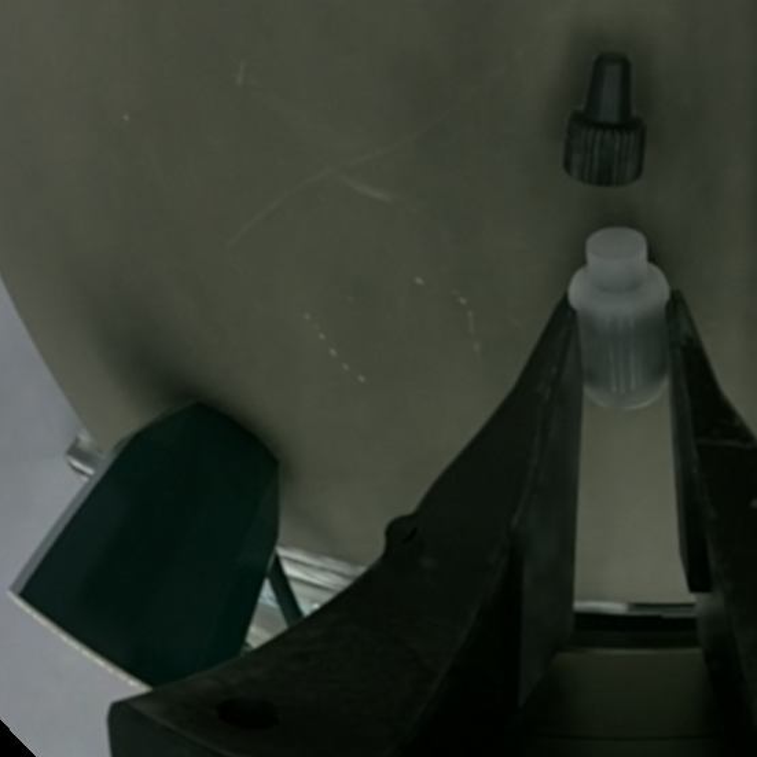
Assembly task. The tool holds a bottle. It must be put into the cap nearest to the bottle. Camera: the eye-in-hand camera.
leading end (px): (616, 243)
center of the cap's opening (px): (602, 170)
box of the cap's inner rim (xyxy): [570, 156, 634, 185]
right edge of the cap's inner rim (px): (634, 173)
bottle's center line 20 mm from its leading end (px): (620, 319)
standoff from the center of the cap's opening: 13 mm
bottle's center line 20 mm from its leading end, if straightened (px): (607, 319)
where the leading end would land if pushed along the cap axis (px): (622, 187)
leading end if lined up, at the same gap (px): (597, 224)

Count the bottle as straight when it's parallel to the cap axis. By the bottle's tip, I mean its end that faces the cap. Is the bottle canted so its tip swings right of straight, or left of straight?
Left

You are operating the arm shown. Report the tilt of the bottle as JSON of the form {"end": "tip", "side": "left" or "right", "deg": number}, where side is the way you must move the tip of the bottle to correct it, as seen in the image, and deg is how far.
{"end": "tip", "side": "right", "deg": 8}

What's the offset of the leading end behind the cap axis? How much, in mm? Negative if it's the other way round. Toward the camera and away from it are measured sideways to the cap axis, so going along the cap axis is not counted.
-6
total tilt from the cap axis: 8°
